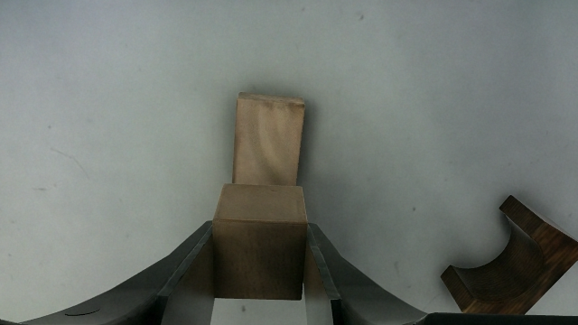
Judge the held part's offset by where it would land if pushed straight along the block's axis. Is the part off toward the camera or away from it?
toward
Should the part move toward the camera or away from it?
away
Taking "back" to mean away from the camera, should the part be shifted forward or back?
back
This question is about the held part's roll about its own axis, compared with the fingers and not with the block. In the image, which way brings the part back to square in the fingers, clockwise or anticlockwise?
anticlockwise
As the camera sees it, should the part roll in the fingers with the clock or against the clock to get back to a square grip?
against the clock
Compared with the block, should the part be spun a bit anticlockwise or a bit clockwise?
clockwise
